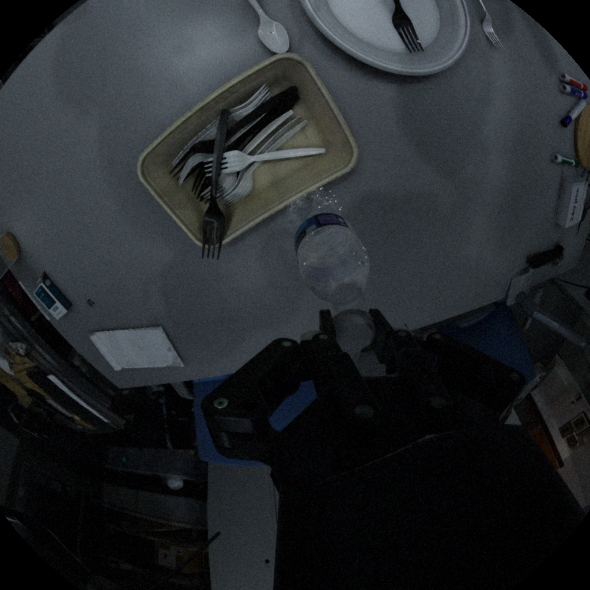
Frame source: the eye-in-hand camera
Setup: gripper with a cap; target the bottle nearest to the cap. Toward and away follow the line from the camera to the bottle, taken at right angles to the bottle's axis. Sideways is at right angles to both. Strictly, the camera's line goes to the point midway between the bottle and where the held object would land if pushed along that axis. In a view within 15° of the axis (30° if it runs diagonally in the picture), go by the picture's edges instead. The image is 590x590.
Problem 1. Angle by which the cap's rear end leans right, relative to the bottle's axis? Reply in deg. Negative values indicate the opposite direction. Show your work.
Leading end at (350, 324)
10 mm back along its center line: (352, 336)
If it were straight, that would be at (354, 335)
The difference has a component of 1.8 px left
At about 1.59 px/mm, that's 1.8 / 1.59 = 1.1 mm
Its rear end leans asin(1.1 / 10) = 6° that way, so its leading end points right
Answer: -6

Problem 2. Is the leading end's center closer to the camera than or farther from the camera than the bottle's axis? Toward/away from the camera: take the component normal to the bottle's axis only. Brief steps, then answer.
Leading end at (350, 324), bottle at (349, 304)
Gap along the axis ≈ 20.4 mm
Pushed straight on, it lands at (343, 303)
Its miss has a component of 2.9 px closer to the camera
Scale that way ≈ 0.99 px/mm
Offset = 2.9 / 0.99 = 2.9 mm
Answer: Closer

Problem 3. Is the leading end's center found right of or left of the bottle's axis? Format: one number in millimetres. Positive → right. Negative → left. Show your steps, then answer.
Leading end at (350, 324), bottle at (349, 304)
Gap along the axis ≈ 20.4 mm
Pushed straight on, it lands at (343, 303)
Its miss has a component of 5.5 px left
Scale that way ≈ 1.39 px/mm
Offset = 5.5 / 1.39 = 4.0 mm
Answer: -4.0
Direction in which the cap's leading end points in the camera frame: [0.01, -0.68, 0.73]
